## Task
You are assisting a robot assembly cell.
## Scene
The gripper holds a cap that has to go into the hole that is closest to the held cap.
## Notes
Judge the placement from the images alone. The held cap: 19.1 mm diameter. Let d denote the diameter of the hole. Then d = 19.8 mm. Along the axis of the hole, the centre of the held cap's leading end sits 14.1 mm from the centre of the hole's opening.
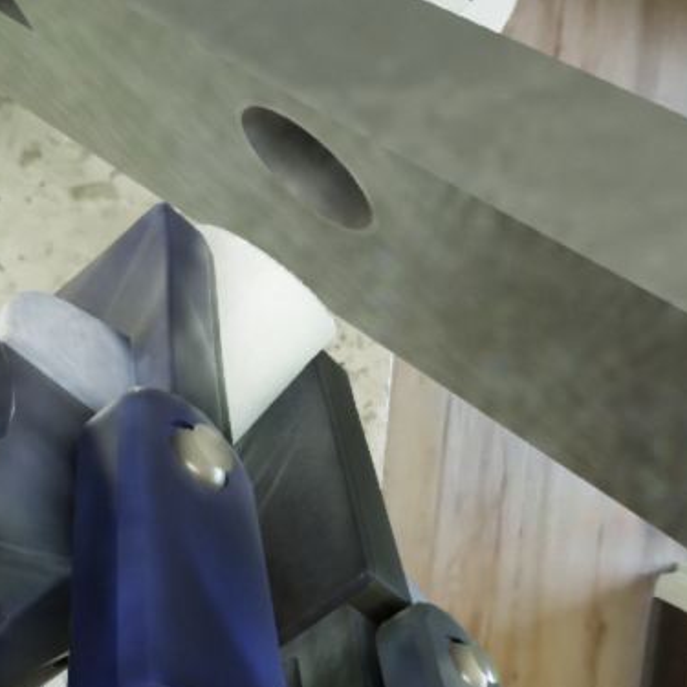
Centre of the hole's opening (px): (305,170)
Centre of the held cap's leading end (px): (267,278)
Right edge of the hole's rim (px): (368,228)
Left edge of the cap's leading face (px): (196,223)
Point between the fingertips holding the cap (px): (188,343)
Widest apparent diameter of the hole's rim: 170 px
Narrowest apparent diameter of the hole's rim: 57 px
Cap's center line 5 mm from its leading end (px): (239,314)
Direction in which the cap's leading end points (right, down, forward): [0.59, -0.79, 0.18]
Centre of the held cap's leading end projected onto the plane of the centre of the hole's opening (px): (349,185)
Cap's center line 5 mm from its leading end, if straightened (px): (237,312)
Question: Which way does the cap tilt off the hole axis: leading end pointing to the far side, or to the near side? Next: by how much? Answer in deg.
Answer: Near side, 0.7°
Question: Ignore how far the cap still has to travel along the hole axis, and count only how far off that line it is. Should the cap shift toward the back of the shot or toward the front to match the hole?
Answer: Toward the back
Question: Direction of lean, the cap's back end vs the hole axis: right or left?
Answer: Right
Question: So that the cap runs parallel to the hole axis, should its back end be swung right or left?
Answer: Left
